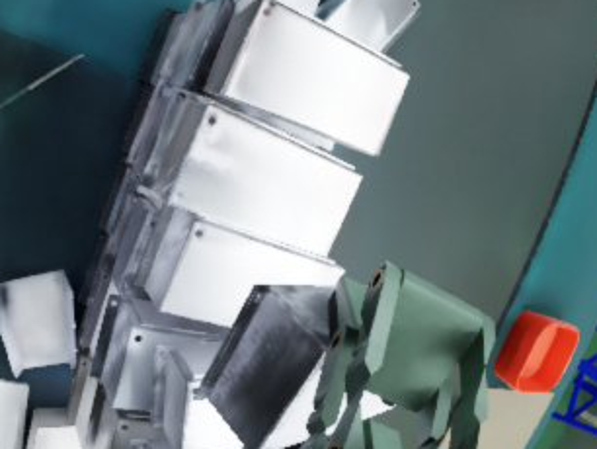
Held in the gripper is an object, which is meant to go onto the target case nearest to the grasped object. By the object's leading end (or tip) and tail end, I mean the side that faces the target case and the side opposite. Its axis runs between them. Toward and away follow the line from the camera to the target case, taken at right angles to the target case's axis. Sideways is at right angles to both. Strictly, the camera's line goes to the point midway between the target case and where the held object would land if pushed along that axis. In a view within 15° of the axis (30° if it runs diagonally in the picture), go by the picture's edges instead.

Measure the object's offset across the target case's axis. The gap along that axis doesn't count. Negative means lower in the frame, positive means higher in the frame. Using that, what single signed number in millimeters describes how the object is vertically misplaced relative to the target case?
+3 mm

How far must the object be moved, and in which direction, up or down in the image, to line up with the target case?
3 mm down

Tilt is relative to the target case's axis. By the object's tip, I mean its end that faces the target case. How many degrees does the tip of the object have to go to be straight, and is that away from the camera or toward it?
22°, away from the camera

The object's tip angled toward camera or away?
toward

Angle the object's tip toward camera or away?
away

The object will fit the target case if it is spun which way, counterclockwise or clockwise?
clockwise

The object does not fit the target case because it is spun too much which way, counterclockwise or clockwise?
counterclockwise

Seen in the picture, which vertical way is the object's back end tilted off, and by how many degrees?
Down, 2°

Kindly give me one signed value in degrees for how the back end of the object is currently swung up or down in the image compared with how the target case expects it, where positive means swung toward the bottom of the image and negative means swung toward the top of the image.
+2°

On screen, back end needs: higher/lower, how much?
Higher, 2°

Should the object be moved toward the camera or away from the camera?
away from the camera

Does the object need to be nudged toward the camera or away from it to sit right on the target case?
Away from it
